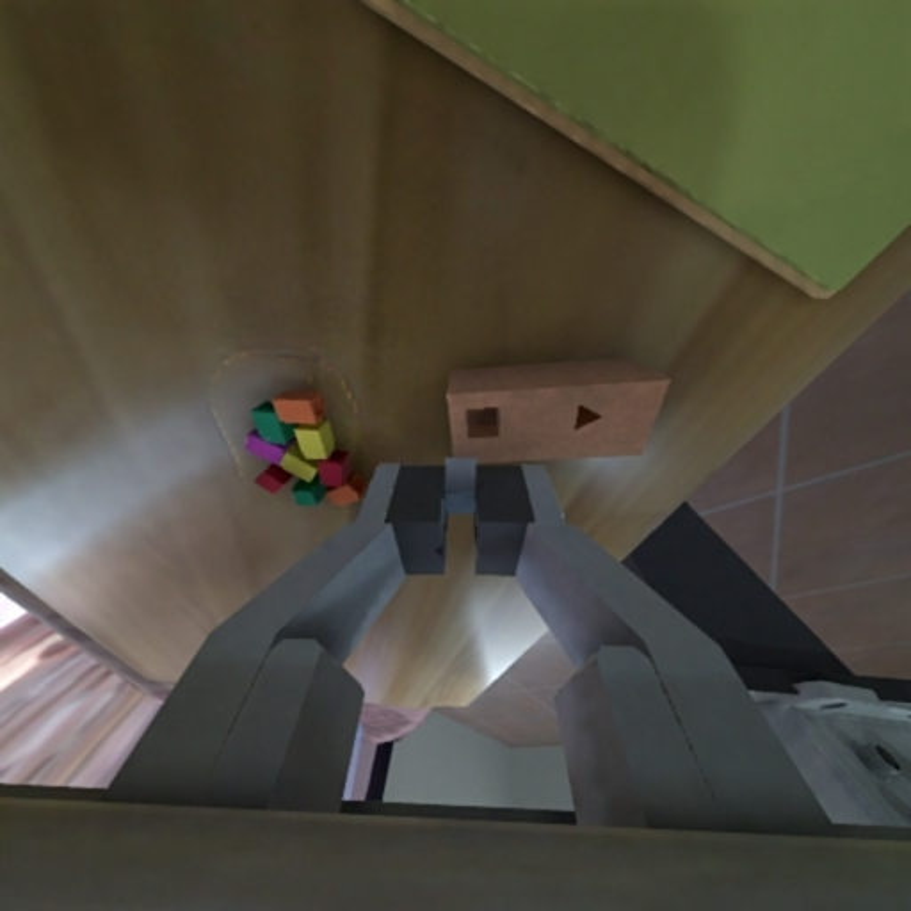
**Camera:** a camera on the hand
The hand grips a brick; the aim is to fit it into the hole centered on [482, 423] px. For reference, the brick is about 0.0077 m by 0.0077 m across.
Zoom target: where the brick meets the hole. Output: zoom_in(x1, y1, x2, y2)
zoom_in(370, 380, 550, 560)
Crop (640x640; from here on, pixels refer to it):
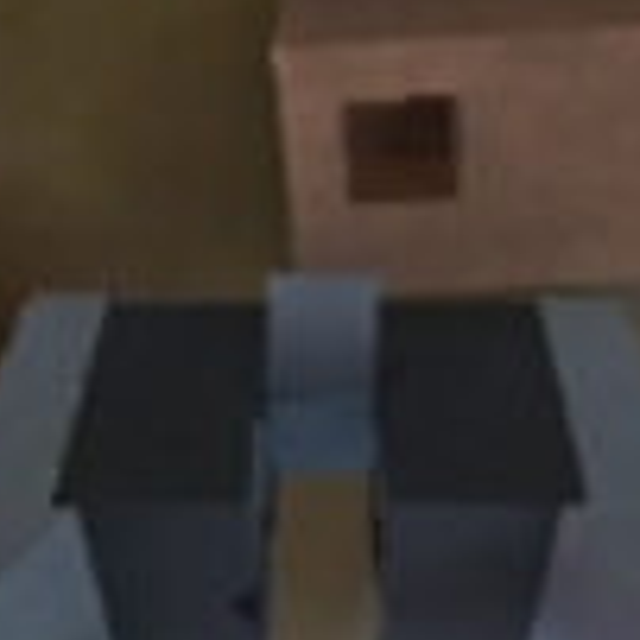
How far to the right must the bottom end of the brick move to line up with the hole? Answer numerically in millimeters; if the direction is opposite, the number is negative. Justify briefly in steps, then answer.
Leading end at (324, 315), hole at (401, 152)
Gap along the axis ≈ 6.9 mm
Pushed straight in, it lands at (325, 260)
Its miss has a component of 81.0 px to the left
Scale that way ≈ 13.47 px/mm
Offset = 81.0 / 13.47 = 6.0 mm
=> 6.0
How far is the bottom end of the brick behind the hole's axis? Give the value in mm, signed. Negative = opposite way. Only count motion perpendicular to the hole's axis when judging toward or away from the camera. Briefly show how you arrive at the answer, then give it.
Leading end at (324, 315), hole at (401, 152)
Gap along the axis ≈ 6.9 mm
Pushed straight in, it lands at (325, 260)
Its miss has a component of 104.6 px away from the viewer
Scale that way ≈ 11.54 px/mm
Offset = 104.6 / 11.54 = 9.1 mm
=> 9.1
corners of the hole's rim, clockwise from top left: (339, 102), (461, 94), (459, 199), (346, 205)
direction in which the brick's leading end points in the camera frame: [0.03, -0.63, 0.77]
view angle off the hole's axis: 28 deg
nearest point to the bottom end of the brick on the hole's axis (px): (407, 201)
